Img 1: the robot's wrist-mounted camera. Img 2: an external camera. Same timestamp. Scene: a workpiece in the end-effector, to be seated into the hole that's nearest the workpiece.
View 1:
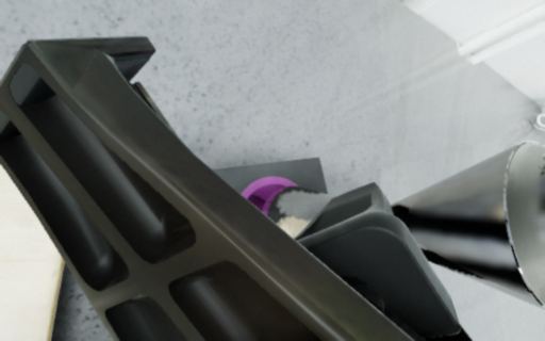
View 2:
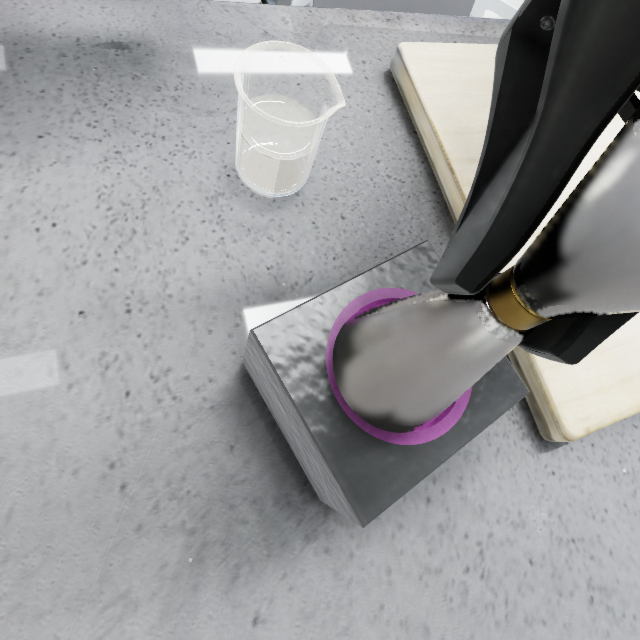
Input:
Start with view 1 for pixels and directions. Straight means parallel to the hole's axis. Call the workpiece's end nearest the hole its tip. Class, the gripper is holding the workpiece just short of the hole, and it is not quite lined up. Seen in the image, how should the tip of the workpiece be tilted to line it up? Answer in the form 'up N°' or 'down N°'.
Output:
down 2.5°
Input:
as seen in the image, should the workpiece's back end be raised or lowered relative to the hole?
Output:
it should be raised.
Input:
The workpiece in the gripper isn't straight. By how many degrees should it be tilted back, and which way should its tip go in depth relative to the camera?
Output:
4.6°, tip toward the camera
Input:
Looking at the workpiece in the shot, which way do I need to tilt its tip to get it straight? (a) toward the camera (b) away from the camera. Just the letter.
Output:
a
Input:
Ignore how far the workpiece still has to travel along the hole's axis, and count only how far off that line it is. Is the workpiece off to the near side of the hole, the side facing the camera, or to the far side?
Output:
far
